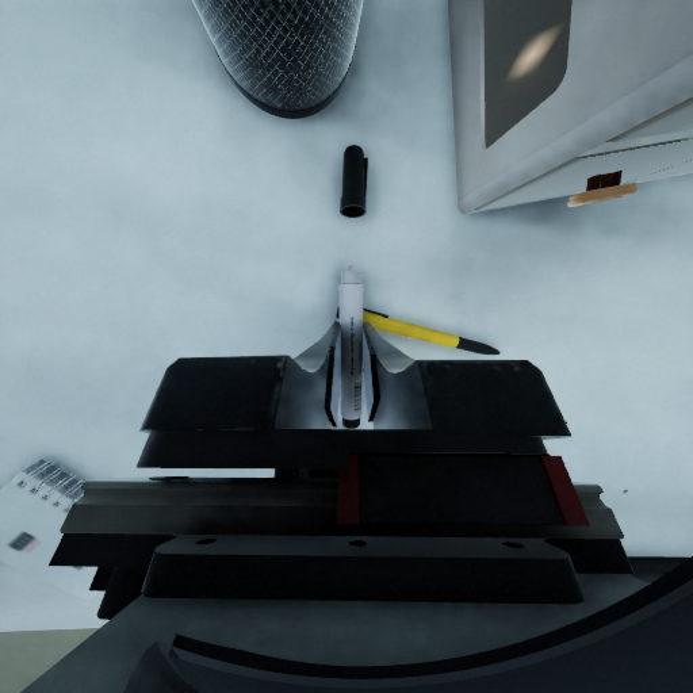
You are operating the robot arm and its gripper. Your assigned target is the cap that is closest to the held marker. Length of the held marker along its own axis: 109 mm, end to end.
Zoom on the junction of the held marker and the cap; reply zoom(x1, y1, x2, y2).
zoom(270, 190, 430, 350)
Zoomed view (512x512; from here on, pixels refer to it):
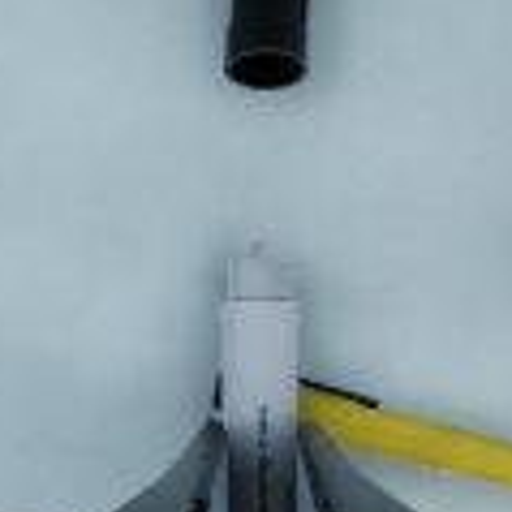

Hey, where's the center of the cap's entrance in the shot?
[266, 70]

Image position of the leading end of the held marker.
[261, 238]

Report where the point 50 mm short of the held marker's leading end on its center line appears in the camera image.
[262, 485]

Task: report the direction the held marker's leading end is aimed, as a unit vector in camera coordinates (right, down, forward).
[0.00, -0.99, -0.14]

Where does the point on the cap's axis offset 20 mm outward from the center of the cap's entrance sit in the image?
[265, 179]

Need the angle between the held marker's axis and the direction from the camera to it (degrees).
77°

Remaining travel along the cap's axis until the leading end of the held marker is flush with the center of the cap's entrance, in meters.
0.031 m

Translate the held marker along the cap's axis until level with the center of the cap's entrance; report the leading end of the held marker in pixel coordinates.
[263, 70]

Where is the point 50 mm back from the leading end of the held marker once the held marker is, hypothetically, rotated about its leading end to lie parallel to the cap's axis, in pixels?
[259, 485]
